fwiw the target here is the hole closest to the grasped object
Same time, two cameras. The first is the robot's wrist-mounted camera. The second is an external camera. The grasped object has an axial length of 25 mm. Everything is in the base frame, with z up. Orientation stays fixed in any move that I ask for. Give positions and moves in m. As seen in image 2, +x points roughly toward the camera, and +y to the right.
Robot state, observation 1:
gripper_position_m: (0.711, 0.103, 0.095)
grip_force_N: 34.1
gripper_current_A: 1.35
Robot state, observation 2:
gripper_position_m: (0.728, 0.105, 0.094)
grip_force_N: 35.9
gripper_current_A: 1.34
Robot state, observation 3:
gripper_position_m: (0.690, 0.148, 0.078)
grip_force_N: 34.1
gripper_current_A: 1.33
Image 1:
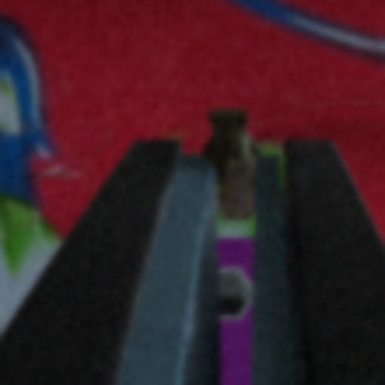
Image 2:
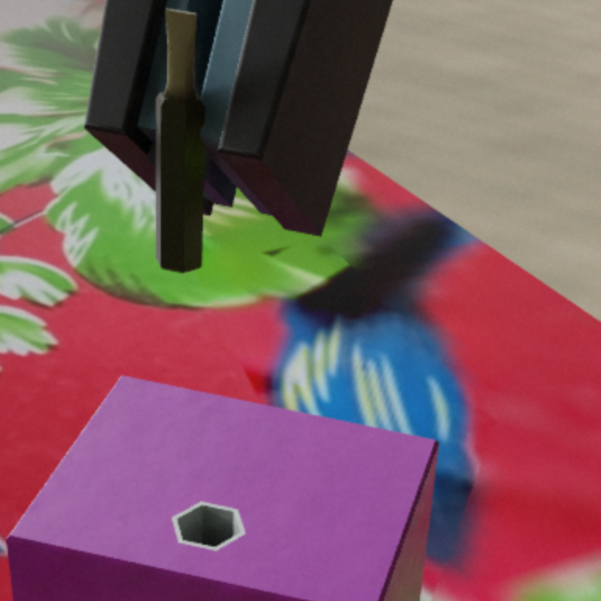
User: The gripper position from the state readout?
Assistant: (0.690, 0.148, 0.078)
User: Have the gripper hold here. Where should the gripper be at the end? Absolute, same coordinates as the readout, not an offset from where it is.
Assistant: (0.690, 0.148, 0.078)
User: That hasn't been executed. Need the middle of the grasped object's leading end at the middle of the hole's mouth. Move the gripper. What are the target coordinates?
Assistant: (0.690, 0.151, 0.044)
